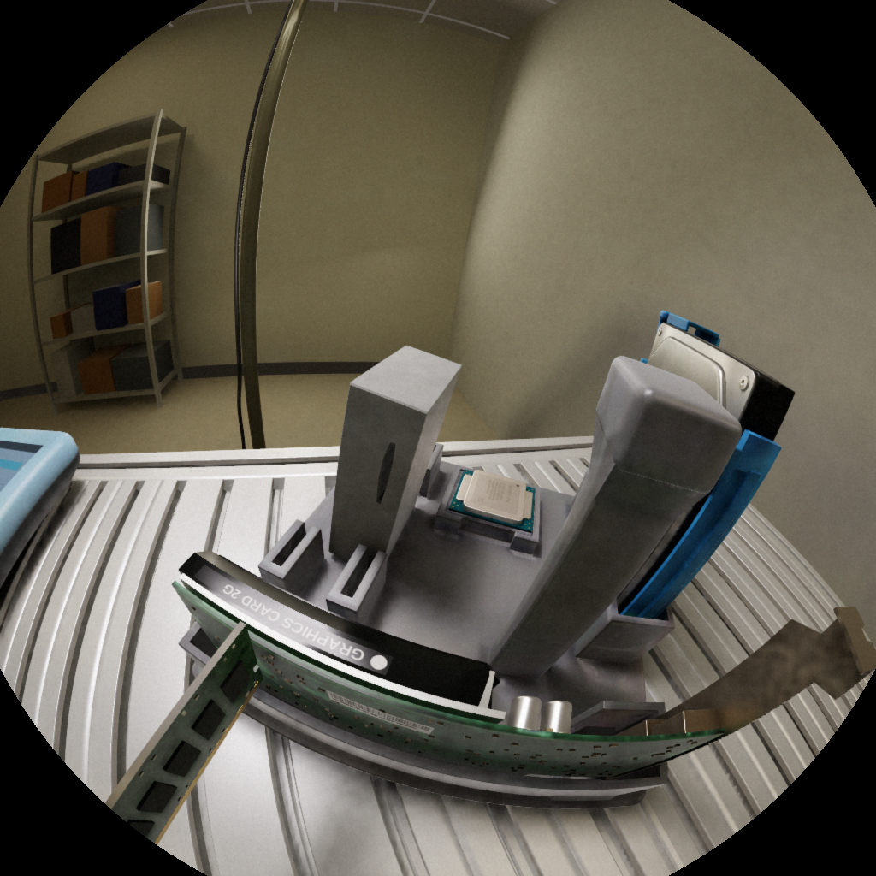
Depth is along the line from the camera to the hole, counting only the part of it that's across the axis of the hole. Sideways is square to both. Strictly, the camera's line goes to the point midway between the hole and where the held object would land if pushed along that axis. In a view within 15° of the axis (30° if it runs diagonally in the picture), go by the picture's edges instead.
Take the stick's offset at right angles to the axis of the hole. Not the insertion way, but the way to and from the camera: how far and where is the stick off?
7.7 mm too close to the camera
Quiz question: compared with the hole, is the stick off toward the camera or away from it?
Toward it
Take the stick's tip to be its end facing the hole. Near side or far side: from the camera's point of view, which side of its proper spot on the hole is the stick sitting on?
Near side
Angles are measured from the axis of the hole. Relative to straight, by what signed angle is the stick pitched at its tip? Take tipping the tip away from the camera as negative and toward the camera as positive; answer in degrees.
-5°
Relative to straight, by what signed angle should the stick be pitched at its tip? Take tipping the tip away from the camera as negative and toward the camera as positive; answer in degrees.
+5°
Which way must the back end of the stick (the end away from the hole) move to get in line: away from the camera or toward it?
Away from the camera
